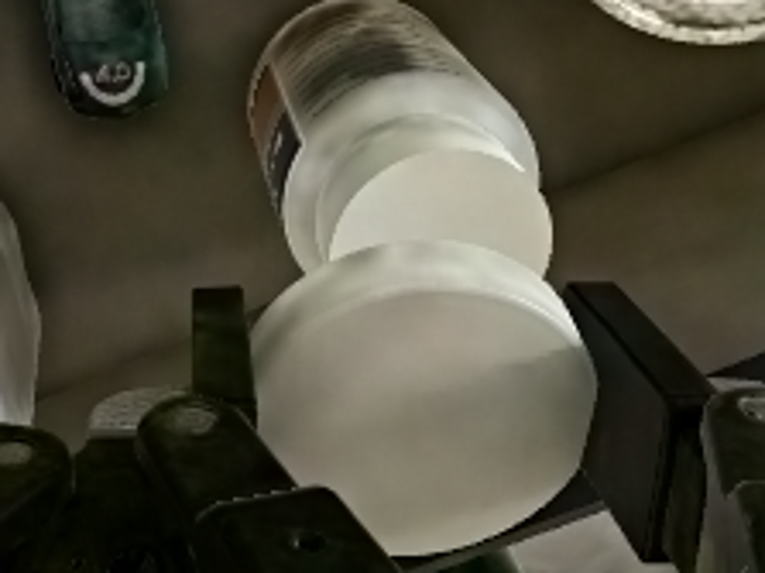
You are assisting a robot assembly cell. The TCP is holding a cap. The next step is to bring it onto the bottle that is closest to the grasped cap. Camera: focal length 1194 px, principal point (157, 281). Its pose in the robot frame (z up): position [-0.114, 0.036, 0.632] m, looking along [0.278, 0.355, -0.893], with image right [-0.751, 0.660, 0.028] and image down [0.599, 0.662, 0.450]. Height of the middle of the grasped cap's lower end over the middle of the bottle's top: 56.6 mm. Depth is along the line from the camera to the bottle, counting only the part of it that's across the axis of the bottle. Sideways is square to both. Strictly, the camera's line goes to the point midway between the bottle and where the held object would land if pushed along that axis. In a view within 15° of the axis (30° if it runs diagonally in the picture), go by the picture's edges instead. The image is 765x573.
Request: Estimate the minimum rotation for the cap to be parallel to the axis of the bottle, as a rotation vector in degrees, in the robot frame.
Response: [5, -6, 0]
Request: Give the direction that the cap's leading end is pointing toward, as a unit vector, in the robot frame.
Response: [-0.10, -0.08, -0.99]
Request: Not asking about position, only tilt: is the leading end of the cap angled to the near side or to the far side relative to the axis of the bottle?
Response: Near side
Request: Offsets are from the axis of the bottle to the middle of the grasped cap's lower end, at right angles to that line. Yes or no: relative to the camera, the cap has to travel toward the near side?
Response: No
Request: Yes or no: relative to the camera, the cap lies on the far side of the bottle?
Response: No
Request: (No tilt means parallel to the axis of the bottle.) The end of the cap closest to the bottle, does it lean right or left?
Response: It leans right.
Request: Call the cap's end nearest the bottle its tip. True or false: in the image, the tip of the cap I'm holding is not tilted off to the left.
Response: True
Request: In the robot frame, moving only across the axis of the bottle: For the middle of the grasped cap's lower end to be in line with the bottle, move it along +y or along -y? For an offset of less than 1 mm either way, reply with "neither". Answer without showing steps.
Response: +y
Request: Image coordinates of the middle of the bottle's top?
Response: (440, 253)
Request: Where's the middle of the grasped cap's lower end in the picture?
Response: (404, 382)
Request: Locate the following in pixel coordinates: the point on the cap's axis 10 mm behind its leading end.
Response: (417, 431)
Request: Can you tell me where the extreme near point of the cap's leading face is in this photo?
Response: (336, 255)
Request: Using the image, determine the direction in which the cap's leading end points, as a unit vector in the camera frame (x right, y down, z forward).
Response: [0.00, -0.56, 0.83]
